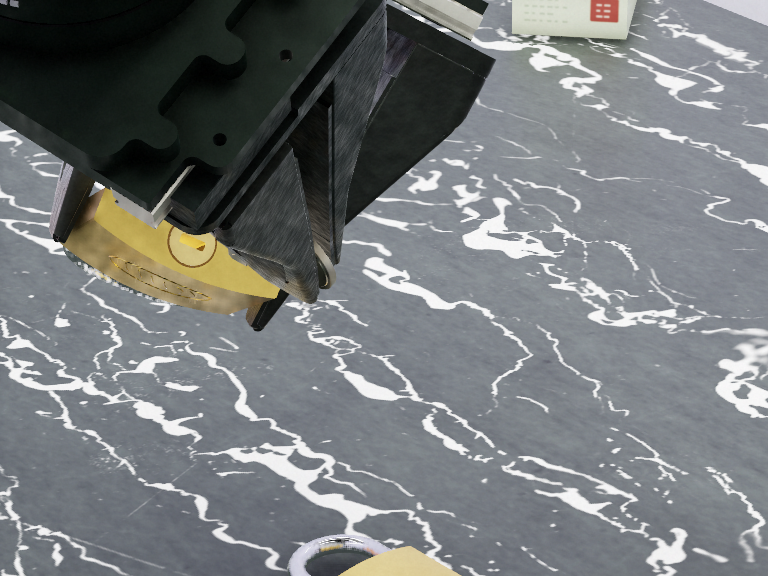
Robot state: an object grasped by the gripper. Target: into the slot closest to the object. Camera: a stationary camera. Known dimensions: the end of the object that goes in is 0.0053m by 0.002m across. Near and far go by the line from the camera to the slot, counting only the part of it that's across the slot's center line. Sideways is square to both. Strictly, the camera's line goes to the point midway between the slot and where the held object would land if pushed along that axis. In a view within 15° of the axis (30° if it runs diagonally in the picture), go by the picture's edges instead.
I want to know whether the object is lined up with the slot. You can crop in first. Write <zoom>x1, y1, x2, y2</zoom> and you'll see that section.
<zoom>140, 220, 270, 350</zoom>
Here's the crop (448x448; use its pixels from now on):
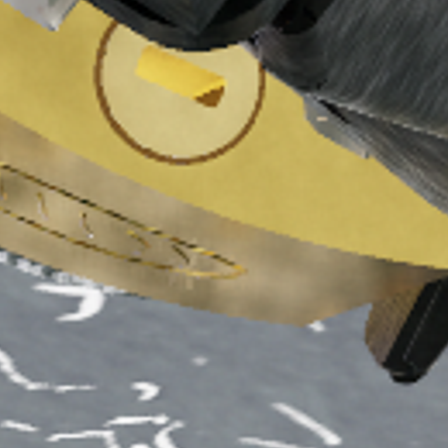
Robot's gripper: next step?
Swing the object's tail end 8° toward the top of the picture and 5° to the near side, pivoting on its leading end. Roll it 23° counterclockwise, as seen from its tail end. Shift the object 5.8 mm toward the top of the picture and 2.6 mm to the far side. Then slide it straight in.
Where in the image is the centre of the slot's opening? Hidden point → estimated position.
[180, 76]
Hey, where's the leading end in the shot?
[318, 114]
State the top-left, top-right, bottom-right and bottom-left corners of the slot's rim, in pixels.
[145, 42], [228, 78], [216, 110], [133, 75]
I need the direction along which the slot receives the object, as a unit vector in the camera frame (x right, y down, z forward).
[-0.35, 0.10, 0.93]
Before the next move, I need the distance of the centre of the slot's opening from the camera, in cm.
58.8 cm
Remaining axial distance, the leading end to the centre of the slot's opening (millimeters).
31.6 mm
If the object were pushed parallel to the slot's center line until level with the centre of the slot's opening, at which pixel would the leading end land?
[180, 170]
